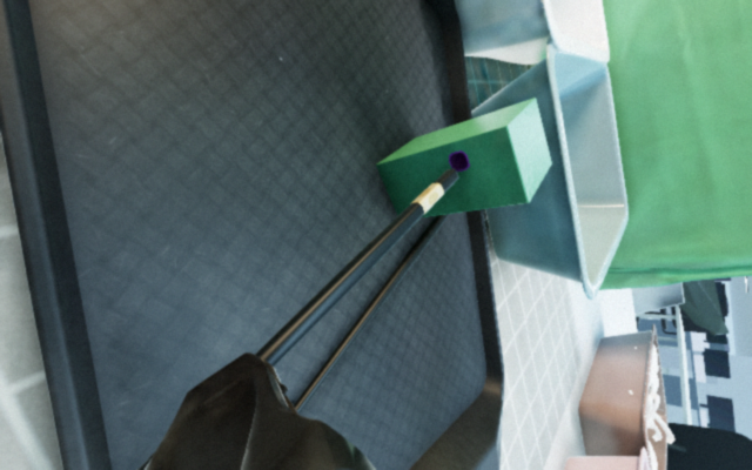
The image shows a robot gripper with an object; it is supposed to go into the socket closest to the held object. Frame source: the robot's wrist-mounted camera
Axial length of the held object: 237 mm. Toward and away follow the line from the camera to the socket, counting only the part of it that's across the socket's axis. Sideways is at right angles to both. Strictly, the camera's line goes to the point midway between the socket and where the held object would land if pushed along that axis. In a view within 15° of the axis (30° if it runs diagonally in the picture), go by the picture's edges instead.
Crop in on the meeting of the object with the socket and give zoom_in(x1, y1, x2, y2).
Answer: zoom_in(380, 110, 500, 230)
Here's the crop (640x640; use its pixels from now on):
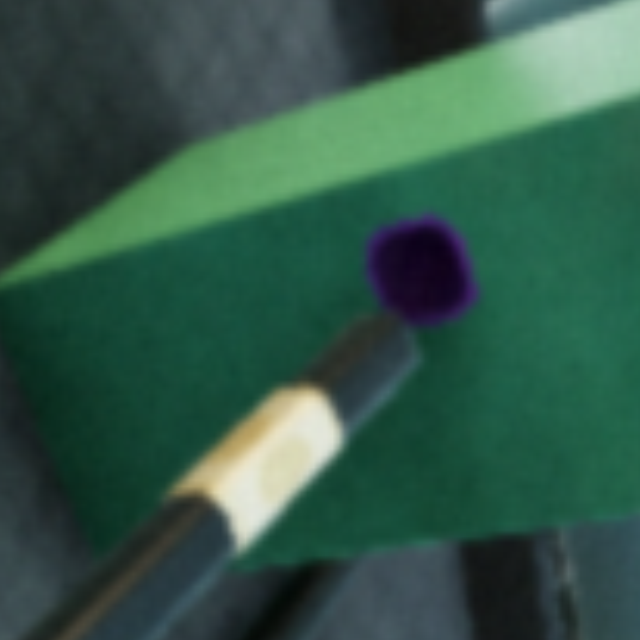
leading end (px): (385, 341)
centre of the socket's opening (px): (419, 272)
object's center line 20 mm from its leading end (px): (291, 436)
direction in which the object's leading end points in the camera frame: [0.59, -0.56, 0.58]
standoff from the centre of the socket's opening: 1.4 cm
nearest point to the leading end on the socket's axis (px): (364, 324)
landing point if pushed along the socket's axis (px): (440, 288)
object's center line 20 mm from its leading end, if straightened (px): (300, 424)
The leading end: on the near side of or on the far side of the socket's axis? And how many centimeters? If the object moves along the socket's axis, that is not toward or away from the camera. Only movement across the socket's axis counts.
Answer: near side, 0.1 cm
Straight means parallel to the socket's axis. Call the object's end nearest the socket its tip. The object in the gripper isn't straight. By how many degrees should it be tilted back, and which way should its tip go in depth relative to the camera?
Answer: 5°, tip away from the camera
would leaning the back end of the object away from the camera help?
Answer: no
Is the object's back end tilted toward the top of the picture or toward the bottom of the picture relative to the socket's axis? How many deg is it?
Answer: down, 1°
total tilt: 5°
